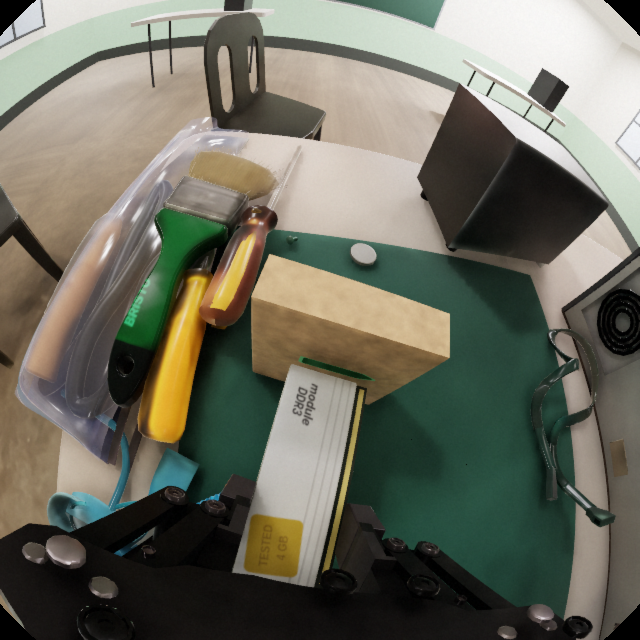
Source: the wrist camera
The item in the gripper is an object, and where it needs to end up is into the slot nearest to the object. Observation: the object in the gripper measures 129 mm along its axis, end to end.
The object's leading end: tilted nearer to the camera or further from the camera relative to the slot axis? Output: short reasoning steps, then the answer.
If it were straight, the object would be seen about 72° from end-on
It's seen about 65° from end-on
Its rear end leans 72 - 65 = 7° nearer to the camera, so its leading end points further from the camera
=> Further

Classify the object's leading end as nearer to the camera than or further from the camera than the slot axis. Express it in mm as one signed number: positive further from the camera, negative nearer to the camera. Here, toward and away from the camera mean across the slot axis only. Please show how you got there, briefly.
Leading end at [329, 377], slot at [337, 370]
Gap along the axis ≈ 8.6 mm
Pushed straight in, it lands at [333, 357]
Its miss has a component of 11.6 px nearer to the camera
Scale that way ≈ 0.88 px/mm
Offset = 11.6 / 0.88 = 13.2 mm
=> -13.2

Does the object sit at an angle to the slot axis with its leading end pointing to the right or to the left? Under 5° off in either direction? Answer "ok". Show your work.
Leading end at [329, 377]
50 mm back along its center line: [298, 510]
If it were straight, that would be at [297, 508]
The difference has a component of 1.7 px to the right
At about 3.02 px/mm, that's 1.7 / 3.02 = 0.6 mm
Its rear end leans asin(0.6 / 50) = 1° that way, so its leading end points to the left
=> ok

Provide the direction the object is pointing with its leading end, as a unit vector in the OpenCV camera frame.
[0.21, -0.78, 0.58]
